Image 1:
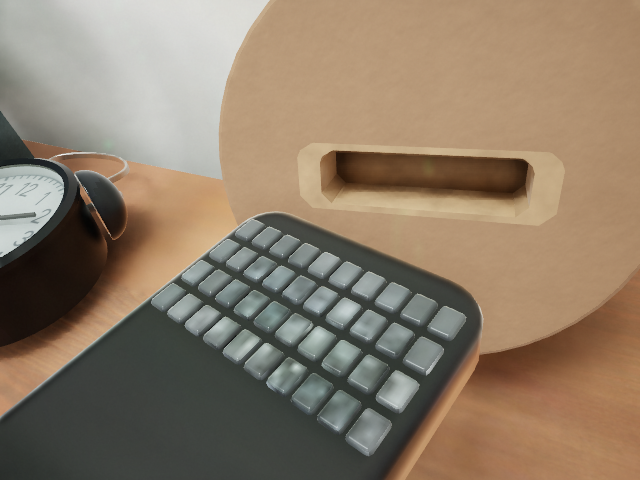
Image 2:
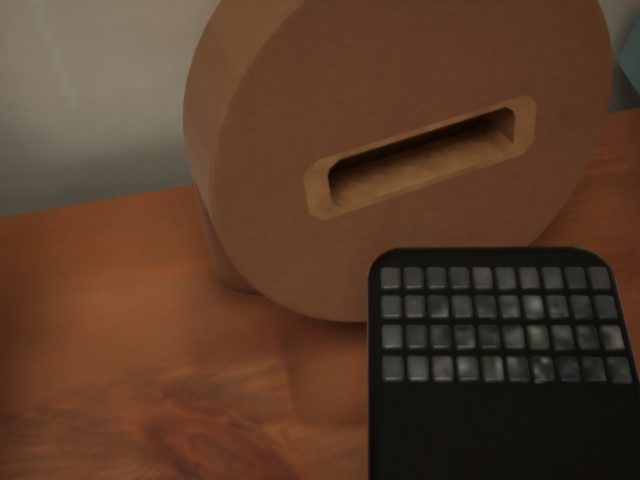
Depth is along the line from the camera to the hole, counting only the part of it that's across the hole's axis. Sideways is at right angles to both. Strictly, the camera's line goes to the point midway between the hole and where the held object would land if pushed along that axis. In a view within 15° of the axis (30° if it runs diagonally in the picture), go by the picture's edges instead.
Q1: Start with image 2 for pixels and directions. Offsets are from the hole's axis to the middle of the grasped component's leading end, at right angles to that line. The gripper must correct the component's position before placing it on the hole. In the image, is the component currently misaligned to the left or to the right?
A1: To the left
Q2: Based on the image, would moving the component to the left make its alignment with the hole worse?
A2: Yes
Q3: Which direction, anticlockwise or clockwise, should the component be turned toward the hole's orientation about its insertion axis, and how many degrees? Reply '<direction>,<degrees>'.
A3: anticlockwise,1.8
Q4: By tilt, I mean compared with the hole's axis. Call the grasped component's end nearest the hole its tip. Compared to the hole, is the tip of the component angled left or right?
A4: Right.
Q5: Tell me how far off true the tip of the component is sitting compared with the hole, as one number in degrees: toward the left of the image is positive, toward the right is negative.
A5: -27.3°
